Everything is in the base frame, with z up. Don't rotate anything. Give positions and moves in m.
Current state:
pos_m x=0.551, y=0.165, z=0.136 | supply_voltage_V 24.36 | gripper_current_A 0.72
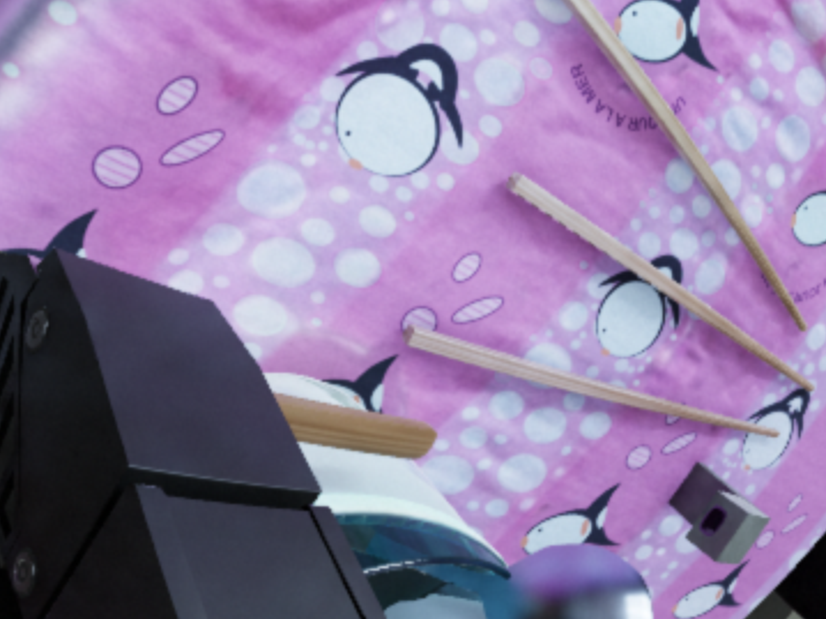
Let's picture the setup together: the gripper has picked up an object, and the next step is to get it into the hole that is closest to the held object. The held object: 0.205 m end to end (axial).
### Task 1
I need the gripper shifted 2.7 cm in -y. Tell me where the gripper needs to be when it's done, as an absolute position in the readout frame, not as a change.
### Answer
x=0.551, y=0.138, z=0.136
